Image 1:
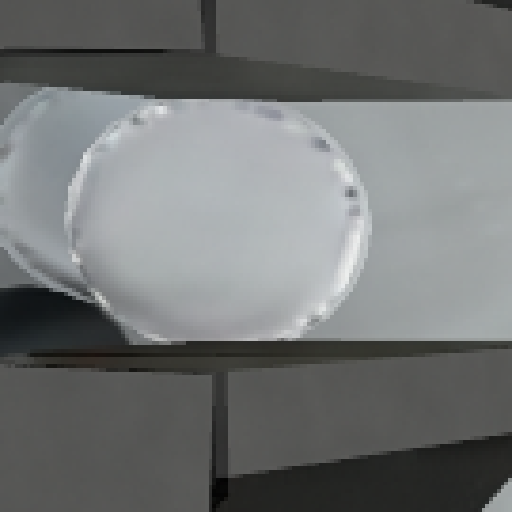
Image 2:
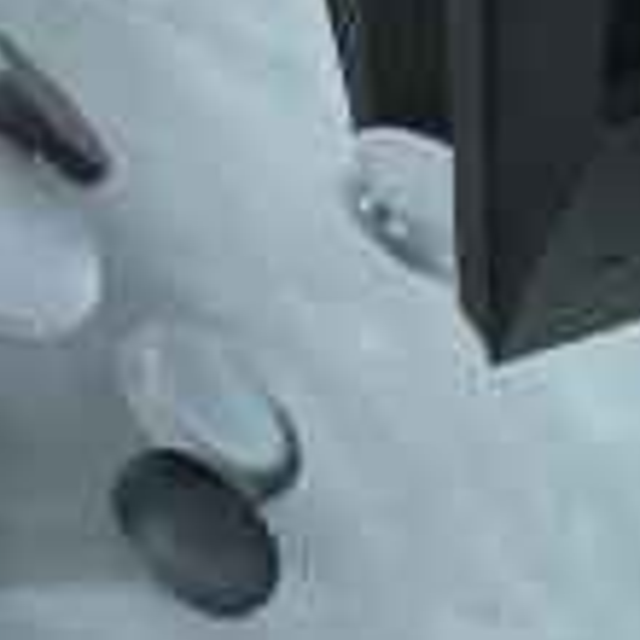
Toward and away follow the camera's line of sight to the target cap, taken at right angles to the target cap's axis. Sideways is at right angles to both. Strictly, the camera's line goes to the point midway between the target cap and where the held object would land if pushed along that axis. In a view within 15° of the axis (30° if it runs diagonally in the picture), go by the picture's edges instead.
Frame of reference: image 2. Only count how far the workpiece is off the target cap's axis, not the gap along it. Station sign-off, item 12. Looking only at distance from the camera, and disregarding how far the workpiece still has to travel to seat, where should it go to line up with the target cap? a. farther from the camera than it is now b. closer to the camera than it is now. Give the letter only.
b

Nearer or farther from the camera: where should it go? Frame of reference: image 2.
nearer

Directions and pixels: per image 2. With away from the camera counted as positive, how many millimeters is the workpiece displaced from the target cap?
0.7 mm

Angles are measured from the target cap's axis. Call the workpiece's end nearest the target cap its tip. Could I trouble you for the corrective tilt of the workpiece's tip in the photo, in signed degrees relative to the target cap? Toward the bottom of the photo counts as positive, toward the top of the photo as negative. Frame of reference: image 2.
-15°

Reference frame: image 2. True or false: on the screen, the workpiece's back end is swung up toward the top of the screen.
True

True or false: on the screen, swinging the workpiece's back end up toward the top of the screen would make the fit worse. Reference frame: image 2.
True

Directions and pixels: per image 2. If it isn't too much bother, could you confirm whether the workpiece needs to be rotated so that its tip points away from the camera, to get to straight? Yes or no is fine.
No

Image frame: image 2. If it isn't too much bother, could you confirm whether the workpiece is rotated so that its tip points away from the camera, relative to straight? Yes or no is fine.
Yes

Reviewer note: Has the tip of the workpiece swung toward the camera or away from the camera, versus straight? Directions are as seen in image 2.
The tip has swung 10° away from the camera.
